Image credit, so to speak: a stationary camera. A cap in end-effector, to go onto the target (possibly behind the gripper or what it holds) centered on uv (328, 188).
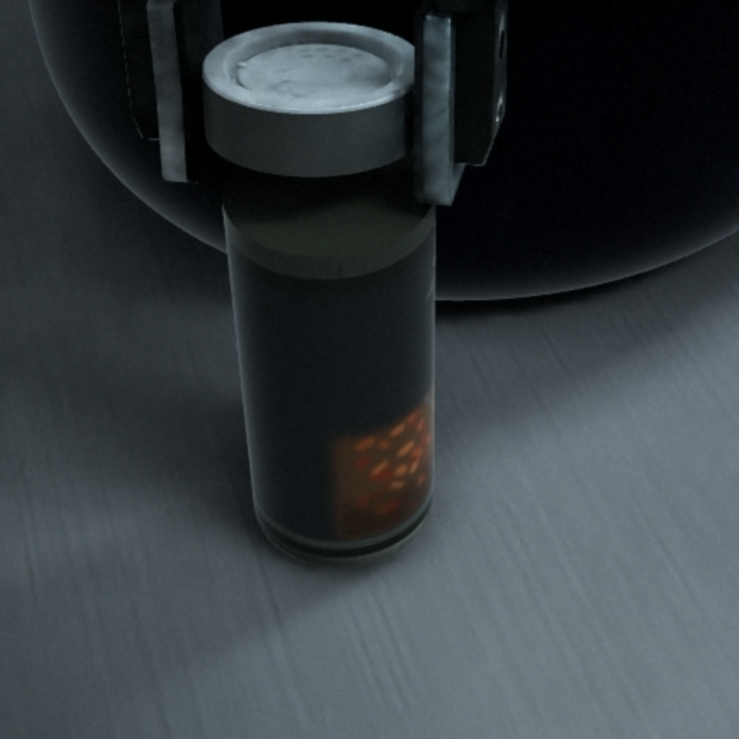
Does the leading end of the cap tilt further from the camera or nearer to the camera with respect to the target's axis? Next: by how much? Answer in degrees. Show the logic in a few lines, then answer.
If it were straight, the cap would be seen about 55° from end-on
It's seen about 65° from end-on
Its tail end leans 65 - 55 = 10° further from the camera, so its leading end points nearer to the camera
=> 10° nearer
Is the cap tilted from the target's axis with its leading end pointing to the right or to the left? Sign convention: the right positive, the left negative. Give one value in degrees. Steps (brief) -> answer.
Leading end at [314, 128]
10 mm back along its center line: [313, 77]
If it were straight, that would be at [311, 82]
The difference has a component of 2.4 px to the right
At about 5.49 px/mm, that's 2.4 / 5.49 = 0.4 mm
Its tail end leans asin(0.4 / 10) = 2° that way, so its leading end points to the left
=> -2
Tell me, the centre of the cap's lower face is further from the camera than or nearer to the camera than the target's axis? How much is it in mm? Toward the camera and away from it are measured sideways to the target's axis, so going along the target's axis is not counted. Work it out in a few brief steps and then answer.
Leading end at [314, 128], target at [328, 188]
Gap along the axis ≈ 11.2 mm
Pushed straight on, it lands at [317, 176]
Its miss has a component of 12.6 px further from the camera
Scale that way ≈ 3.17 px/mm
Offset = 12.6 / 3.17 = 4.0 mm
=> 4.0 mm further
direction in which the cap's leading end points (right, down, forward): [0.00, 0.84, 0.55]
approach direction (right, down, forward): [0.03, 0.73, 0.69]
